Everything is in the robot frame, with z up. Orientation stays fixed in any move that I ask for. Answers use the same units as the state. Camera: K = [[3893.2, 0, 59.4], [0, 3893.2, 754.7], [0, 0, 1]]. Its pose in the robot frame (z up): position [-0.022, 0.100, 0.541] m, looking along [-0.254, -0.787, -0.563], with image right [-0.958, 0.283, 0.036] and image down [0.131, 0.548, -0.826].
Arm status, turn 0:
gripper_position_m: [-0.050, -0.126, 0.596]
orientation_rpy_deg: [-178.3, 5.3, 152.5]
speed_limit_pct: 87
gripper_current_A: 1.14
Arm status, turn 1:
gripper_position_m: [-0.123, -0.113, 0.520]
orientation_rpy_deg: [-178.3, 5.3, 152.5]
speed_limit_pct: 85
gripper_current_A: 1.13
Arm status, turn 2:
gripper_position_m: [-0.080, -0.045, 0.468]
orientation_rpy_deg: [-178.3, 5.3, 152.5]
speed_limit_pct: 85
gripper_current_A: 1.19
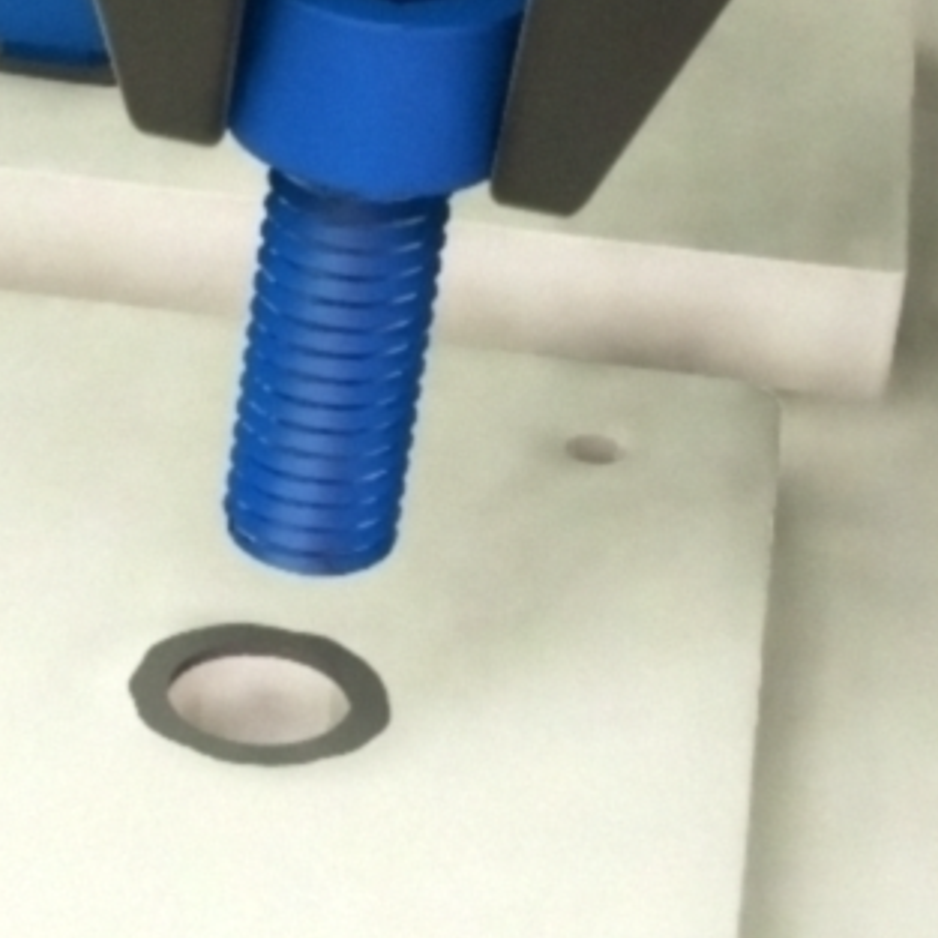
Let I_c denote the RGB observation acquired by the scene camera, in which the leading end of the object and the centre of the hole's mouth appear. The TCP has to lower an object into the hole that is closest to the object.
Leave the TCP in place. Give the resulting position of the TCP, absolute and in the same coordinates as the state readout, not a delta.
[-0.080, -0.045, 0.468]
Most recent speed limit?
85%
